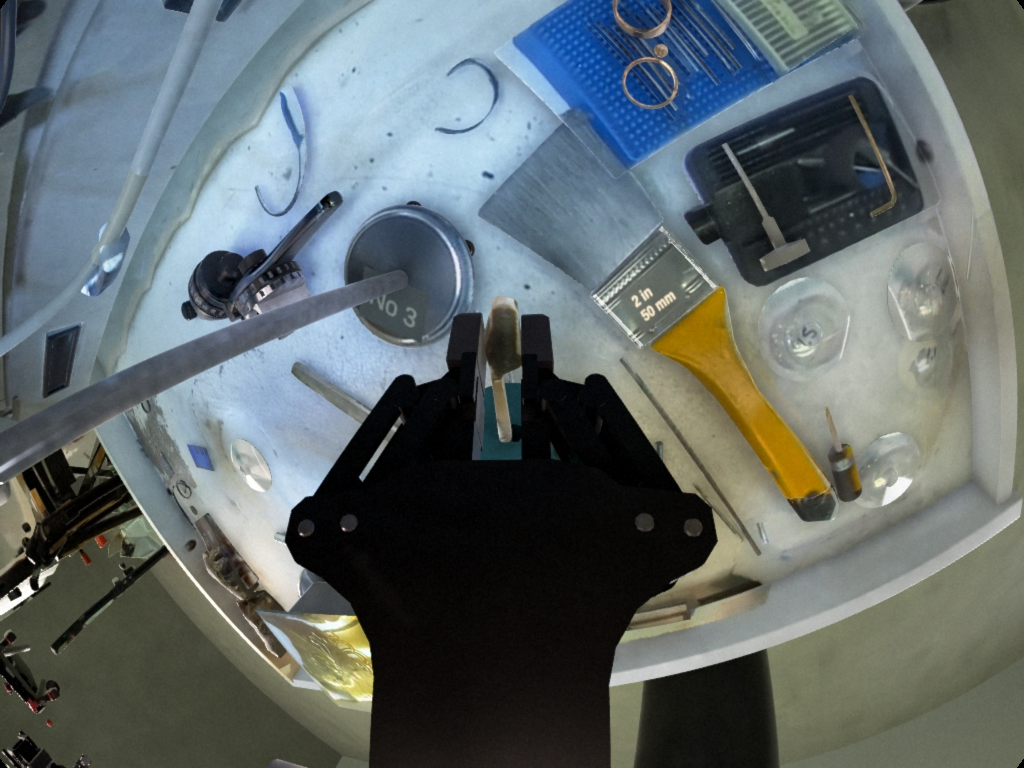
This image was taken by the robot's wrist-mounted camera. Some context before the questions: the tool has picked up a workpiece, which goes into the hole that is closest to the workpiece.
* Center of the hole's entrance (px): [513, 432]
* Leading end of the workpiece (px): [505, 437]
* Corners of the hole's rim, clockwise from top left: [507, 422], [524, 426], [518, 443], [501, 438]
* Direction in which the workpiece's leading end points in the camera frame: [0.07, 0.66, 0.75]
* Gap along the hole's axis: 0.4 mm
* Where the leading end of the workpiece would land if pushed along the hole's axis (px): [505, 437]
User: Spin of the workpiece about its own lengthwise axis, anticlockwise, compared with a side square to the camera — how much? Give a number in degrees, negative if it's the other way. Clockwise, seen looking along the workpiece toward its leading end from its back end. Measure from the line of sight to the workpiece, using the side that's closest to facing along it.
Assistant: -6.2
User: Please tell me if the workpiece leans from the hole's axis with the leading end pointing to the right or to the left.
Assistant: Right
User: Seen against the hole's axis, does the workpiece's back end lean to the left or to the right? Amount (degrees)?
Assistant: 4.0° left
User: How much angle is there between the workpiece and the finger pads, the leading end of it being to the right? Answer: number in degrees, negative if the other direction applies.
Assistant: 2.6
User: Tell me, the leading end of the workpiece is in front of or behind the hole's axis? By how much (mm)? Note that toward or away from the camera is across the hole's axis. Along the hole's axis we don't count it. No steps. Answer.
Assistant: 2.4 mm in front
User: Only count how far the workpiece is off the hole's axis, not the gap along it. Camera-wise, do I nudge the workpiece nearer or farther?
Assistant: farther
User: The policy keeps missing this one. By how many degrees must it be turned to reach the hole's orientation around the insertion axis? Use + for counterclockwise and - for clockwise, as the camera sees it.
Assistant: -18.3°
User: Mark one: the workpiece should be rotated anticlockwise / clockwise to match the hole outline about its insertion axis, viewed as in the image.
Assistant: clockwise
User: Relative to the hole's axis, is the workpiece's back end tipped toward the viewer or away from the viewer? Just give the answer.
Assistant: Away
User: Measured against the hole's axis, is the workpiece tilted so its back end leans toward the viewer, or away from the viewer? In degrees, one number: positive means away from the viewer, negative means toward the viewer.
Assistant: 2.6
